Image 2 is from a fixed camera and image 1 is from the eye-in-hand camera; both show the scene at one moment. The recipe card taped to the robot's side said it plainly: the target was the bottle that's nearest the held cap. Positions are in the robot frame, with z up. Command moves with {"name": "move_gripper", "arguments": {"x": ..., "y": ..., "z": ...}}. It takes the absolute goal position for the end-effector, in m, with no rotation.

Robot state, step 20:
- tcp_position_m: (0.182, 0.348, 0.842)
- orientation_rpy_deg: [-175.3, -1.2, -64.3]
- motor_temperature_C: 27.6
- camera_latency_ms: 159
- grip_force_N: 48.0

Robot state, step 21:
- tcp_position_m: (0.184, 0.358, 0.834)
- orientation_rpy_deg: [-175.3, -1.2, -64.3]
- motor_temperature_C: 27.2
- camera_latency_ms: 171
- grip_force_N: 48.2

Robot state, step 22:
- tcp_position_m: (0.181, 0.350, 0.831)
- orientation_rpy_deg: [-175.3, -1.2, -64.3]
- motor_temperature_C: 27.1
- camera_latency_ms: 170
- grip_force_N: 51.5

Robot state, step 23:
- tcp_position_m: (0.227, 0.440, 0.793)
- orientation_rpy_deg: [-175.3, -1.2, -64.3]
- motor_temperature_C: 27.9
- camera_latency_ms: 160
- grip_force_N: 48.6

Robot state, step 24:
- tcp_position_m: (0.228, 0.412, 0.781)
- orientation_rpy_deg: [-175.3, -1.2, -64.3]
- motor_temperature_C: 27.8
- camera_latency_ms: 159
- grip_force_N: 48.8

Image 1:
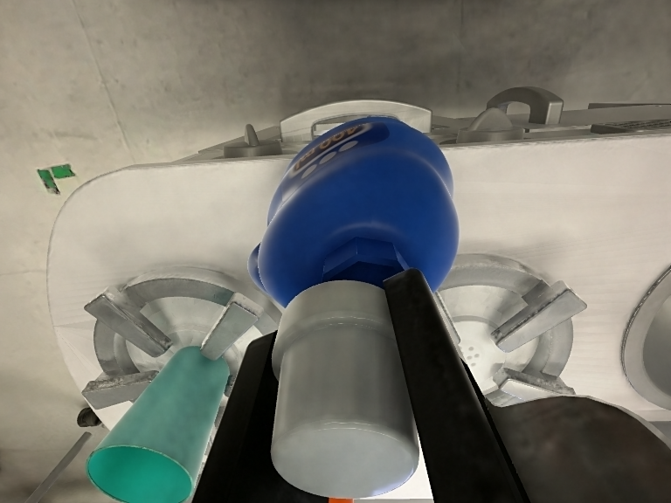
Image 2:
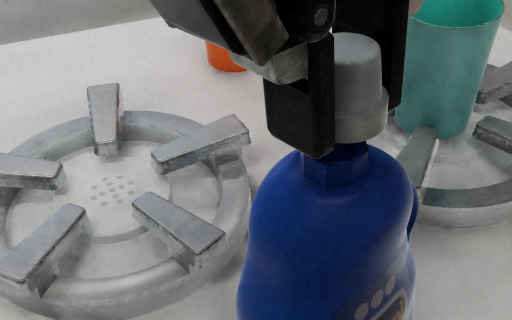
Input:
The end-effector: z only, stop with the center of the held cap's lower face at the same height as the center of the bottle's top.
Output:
{"name": "move_gripper", "arguments": {"x": 0.228, "y": 0.412, "z": 0.777}}

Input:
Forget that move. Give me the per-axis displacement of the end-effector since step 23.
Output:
(0.001, -0.028, -0.012)

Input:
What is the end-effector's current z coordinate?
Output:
0.781
